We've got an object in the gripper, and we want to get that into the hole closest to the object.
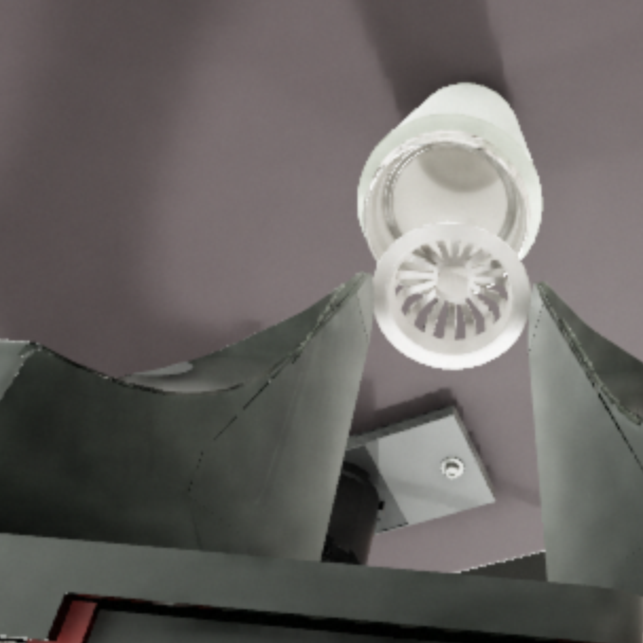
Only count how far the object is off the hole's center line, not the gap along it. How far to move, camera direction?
12.4 mm toward the camera.

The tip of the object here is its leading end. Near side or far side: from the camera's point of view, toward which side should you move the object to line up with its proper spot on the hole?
Near side

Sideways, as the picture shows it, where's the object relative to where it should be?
Too far right

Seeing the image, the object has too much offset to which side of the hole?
The right
